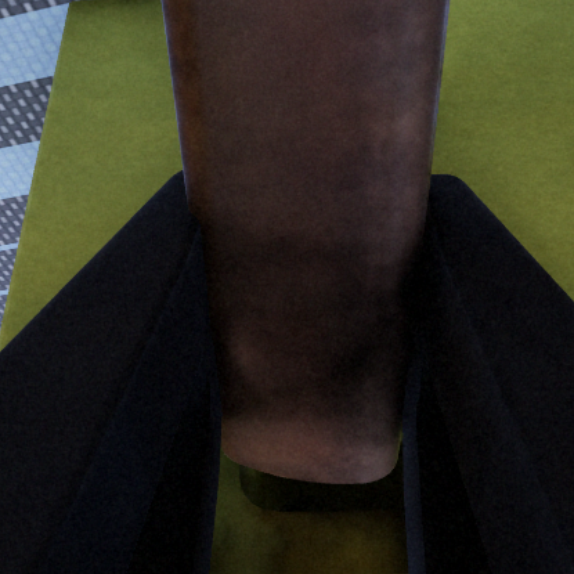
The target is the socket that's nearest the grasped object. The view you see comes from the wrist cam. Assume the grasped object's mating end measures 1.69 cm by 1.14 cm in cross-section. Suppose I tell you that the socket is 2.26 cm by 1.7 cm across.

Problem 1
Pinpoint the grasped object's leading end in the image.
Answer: (309, 441)

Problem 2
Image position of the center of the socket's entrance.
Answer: (353, 432)

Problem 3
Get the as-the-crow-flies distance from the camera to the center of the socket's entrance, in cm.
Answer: 8.7 cm

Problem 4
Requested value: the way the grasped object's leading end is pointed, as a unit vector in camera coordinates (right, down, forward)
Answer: [0.02, 0.59, 0.81]

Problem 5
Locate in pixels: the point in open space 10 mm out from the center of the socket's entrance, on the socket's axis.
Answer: (348, 376)

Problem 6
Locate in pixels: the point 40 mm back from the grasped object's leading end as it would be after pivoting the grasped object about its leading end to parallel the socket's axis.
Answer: (253, 108)

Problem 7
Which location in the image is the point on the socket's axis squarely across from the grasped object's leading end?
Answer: (353, 427)

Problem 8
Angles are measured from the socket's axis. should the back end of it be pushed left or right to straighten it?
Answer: left

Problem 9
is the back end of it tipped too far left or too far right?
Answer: right

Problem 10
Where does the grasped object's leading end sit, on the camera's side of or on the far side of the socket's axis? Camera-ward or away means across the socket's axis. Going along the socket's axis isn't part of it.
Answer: camera's side

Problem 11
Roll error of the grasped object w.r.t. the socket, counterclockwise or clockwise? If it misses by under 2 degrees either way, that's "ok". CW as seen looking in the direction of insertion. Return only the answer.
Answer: clockwise

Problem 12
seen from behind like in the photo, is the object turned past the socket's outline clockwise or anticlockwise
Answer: clockwise

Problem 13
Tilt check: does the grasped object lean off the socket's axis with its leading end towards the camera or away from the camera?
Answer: towards

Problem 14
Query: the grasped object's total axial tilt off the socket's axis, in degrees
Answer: 7 degrees
